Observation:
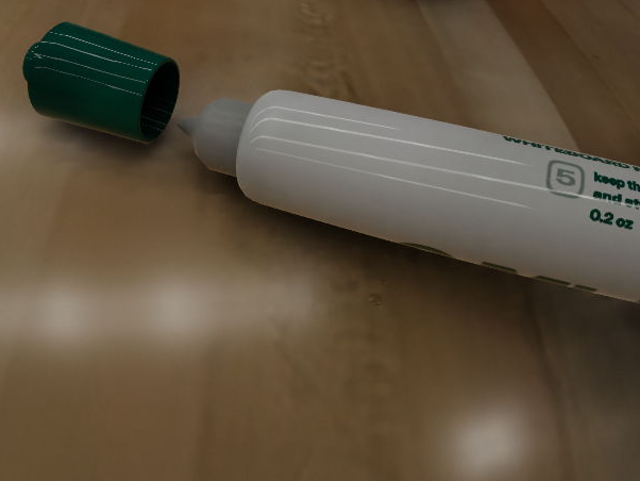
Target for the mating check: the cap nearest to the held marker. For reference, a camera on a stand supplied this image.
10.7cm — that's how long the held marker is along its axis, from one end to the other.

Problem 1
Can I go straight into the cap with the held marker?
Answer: Not yet. Tilt the held marker's back end 4 degrees down in the image and 12 degrees farther from the camera, pivoting on its leading end. Shift the held marker 2.7 mm up in the image and 1.0 mm closer to the camera. Then push it straight in.
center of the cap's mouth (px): (160, 101)
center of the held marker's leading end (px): (179, 123)
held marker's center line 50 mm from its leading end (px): (487, 198)
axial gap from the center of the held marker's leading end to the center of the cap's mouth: 4.1 mm
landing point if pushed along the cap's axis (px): (157, 116)
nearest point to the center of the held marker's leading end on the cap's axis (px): (182, 107)
